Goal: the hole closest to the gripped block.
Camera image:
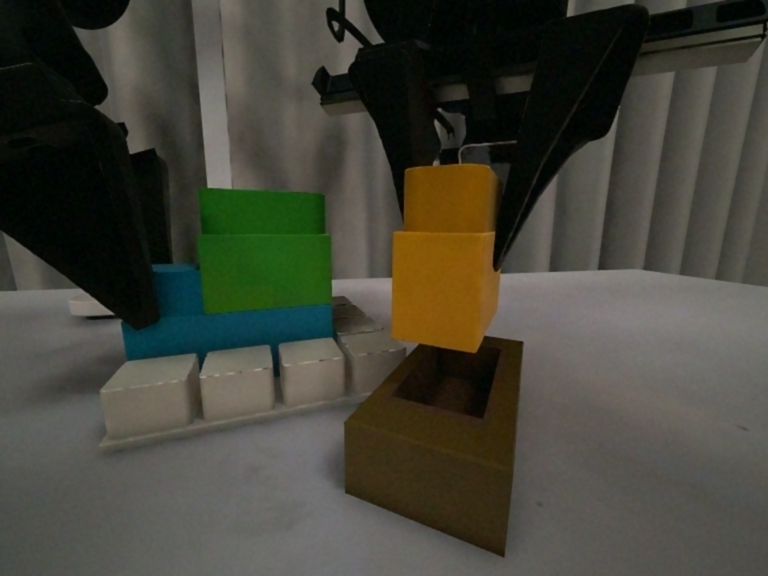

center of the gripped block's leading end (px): x=452, y=321
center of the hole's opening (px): x=454, y=368
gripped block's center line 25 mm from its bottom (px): x=455, y=261
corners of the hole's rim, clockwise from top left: x=438, y=338, x=501, y=348, x=483, y=419, x=390, y=395
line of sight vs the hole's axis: 65°
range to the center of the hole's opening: 14.2 cm
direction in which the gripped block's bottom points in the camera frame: [-0.01, 0.98, 0.20]
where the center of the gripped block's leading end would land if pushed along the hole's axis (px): x=449, y=364
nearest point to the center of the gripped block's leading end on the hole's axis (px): x=457, y=324
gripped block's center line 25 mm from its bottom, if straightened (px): x=455, y=261

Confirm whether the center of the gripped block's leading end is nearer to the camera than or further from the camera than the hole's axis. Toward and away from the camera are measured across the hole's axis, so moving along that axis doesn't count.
further

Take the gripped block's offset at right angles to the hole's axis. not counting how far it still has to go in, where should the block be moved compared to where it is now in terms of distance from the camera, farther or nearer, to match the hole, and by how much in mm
nearer, 3.6 mm

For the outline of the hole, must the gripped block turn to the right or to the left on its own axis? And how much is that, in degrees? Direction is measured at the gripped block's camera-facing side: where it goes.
right, 1°
